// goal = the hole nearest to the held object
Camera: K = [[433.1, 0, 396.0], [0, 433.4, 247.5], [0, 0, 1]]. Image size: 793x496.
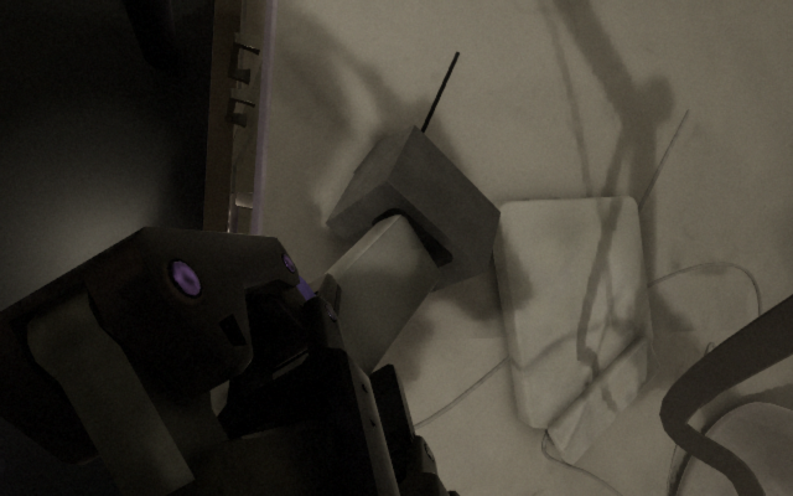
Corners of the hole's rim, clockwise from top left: (367, 222), (396, 204), (457, 259), (426, 272)

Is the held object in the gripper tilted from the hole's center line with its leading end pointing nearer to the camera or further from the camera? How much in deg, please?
Further, 6 deg

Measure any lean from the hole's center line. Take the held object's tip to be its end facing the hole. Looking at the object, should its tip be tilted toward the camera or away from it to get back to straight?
toward

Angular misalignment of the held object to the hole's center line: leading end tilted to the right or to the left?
Right
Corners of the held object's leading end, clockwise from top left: (380, 221), (404, 211), (443, 273), (418, 279)
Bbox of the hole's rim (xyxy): [367, 204, 457, 272]

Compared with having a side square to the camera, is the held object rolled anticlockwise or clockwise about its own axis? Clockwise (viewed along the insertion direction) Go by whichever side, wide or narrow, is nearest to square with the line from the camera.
Clockwise
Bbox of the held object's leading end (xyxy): [380, 211, 443, 279]

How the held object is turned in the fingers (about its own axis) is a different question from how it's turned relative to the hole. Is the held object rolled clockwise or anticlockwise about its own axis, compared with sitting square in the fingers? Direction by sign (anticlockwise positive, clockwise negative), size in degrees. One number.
2
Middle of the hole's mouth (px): (412, 241)

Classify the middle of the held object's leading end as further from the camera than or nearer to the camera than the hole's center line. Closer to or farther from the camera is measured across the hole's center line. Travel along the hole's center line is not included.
Nearer

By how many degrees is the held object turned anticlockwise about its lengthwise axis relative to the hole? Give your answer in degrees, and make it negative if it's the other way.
-7

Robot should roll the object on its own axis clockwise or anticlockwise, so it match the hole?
anticlockwise

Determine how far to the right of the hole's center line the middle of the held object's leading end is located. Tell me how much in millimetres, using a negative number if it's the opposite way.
0.9

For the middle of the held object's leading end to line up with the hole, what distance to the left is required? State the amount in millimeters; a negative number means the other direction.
0.9
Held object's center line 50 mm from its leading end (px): (355, 312)
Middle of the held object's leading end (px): (412, 247)
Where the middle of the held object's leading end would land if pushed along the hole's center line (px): (414, 239)
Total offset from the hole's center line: 1.9 mm
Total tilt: 15 deg
